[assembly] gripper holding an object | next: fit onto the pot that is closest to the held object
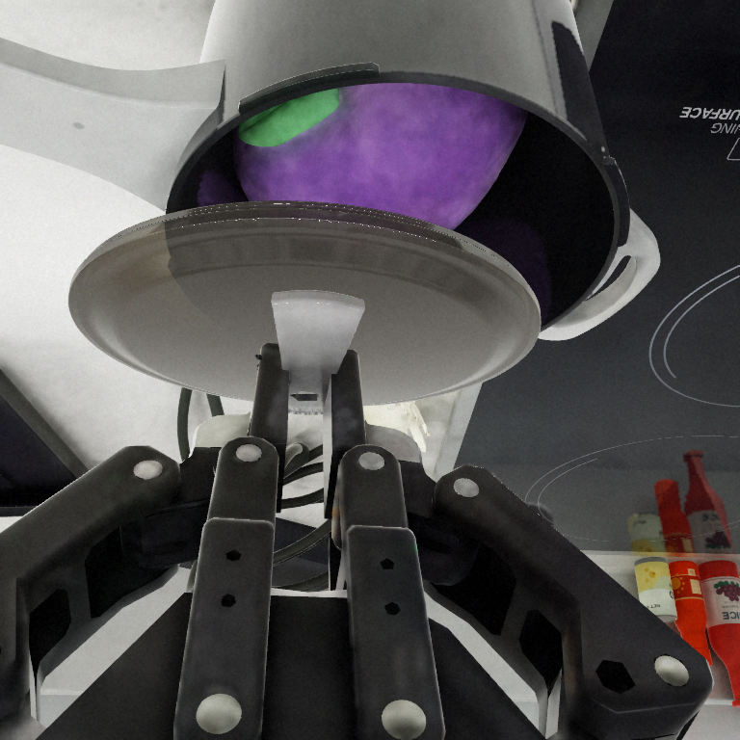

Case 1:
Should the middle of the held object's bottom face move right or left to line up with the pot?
right
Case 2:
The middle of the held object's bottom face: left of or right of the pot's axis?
left
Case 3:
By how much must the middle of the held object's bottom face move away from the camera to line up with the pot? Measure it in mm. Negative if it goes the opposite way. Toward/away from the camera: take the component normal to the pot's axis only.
-5
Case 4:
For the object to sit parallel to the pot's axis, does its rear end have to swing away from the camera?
no
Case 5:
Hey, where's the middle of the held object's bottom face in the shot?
[309, 318]
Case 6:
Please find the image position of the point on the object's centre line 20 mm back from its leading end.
[305, 394]
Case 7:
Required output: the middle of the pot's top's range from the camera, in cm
21.9 cm
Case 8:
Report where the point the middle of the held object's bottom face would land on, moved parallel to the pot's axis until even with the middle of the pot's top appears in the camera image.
[311, 265]
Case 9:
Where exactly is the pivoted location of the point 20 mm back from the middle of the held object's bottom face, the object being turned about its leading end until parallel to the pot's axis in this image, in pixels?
[305, 388]
